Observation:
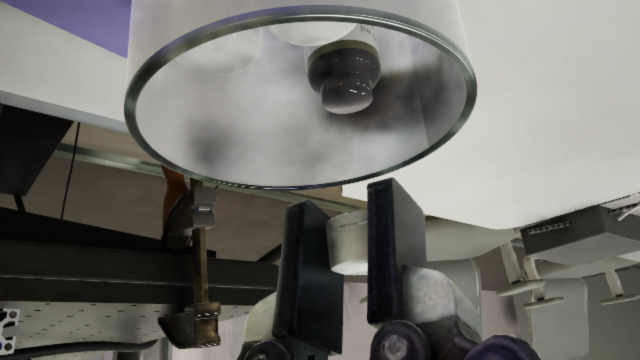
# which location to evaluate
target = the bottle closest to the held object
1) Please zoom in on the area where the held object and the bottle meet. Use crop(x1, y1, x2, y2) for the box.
crop(240, 0, 540, 300)
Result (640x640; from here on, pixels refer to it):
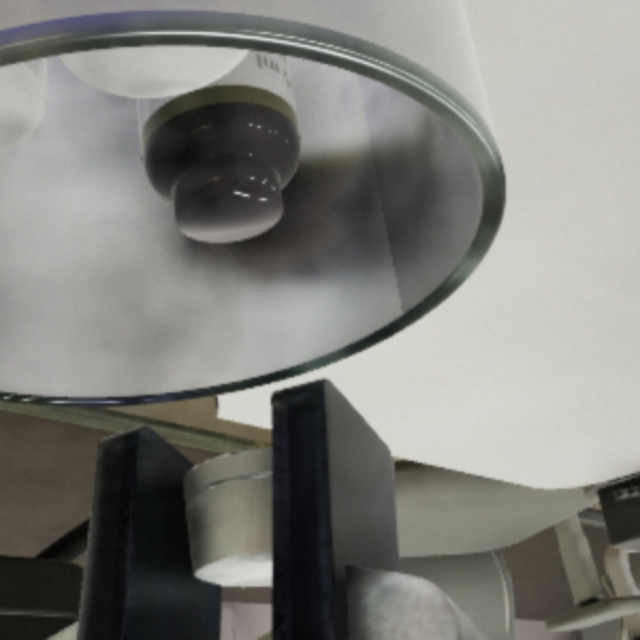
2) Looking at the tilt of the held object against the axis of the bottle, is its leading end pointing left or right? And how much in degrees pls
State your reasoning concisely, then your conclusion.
Leading end at (262,472)
10 mm back along its center line: (270,544)
If it were straight, that would be at (271,544)
The difference has a component of 0.6 px left
At about 7.6 px/mm, that's 0.6 / 7.6 = 0.1 mm
Its tail end leans asin(0.1 / 10) = 1° that way, so its leading end points right
Answer: right, 1°
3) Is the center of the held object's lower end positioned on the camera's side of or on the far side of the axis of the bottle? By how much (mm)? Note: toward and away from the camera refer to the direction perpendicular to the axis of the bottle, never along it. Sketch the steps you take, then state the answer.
Leading end at (262,472), bottle at (229,215)
Gap along the axis ≈ 39.0 mm
Pushed straight on, it lands at (230,224)
Its miss has a component of 9.1 px away from the camera
Scale that way ≈ 3.46 px/mm
Offset = 9.1 / 3.46 = 2.6 mm
Answer: far side, 2.6 mm
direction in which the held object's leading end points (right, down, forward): [-0.08, -0.92, 0.39]
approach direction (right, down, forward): [-0.09, -0.92, 0.37]
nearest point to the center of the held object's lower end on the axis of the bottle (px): (261,466)
